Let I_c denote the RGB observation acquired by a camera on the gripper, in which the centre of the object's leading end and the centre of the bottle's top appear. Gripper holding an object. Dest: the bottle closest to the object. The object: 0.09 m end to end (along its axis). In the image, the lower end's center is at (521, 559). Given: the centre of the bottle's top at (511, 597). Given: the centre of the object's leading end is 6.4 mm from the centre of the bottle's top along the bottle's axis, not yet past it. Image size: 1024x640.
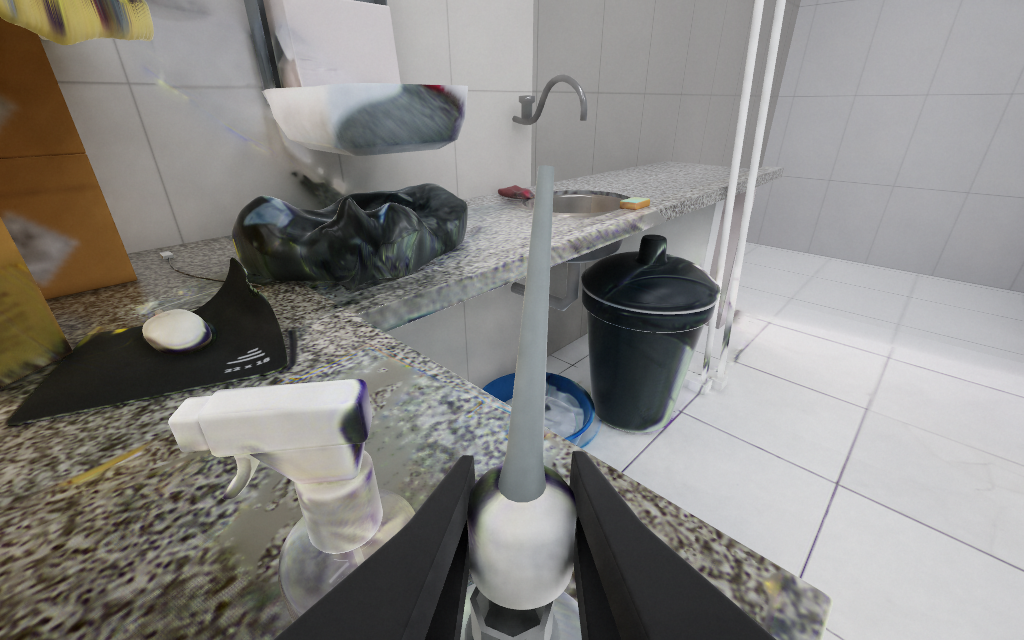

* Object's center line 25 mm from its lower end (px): (522, 477)
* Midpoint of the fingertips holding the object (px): (522, 473)
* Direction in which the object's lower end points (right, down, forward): [0.00, 0.93, 0.38]
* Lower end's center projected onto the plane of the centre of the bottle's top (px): (520, 576)
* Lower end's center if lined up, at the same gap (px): (511, 580)
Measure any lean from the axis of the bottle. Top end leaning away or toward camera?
away
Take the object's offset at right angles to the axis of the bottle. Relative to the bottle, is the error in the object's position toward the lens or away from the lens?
Away from the lens
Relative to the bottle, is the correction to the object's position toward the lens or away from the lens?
Toward the lens
